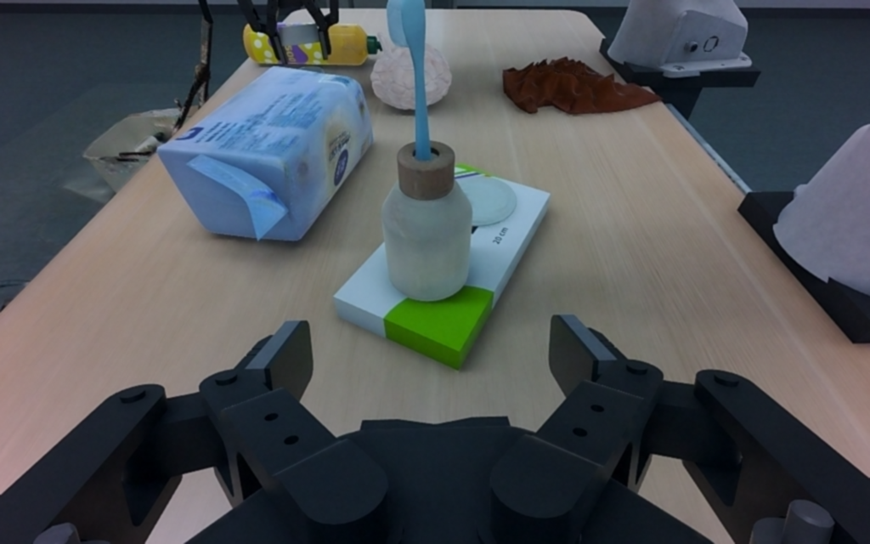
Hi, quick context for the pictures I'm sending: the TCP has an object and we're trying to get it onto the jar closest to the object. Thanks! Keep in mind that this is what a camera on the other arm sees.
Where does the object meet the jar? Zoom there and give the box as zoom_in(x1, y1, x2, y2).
zoom_in(240, 0, 340, 100)
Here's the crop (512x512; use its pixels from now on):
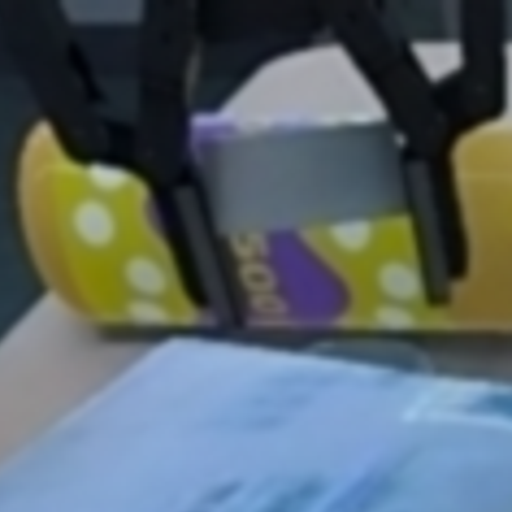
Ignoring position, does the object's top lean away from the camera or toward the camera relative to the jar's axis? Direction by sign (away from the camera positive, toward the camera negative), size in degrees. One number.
14
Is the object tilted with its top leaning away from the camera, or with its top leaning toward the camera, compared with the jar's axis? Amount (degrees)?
away, 14°
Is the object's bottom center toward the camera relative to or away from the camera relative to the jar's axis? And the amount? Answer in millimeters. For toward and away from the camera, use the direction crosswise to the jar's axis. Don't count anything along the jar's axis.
Unclear from this view: probably between 4.0 mm toward and 10.0 mm away. I'd look again from closer, or from another side.
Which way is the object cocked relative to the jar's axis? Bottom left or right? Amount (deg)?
right, 1°
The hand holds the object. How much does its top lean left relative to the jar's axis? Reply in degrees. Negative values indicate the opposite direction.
1
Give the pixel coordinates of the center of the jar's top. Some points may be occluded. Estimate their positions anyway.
(352, 365)
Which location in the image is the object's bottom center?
(317, 224)
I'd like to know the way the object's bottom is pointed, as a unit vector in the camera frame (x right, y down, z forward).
[0.09, 0.85, 0.52]
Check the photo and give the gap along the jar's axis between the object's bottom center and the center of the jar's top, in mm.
35.8 mm
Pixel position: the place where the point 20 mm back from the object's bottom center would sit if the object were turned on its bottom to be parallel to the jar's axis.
(300, 143)
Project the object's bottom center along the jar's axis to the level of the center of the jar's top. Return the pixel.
(345, 359)
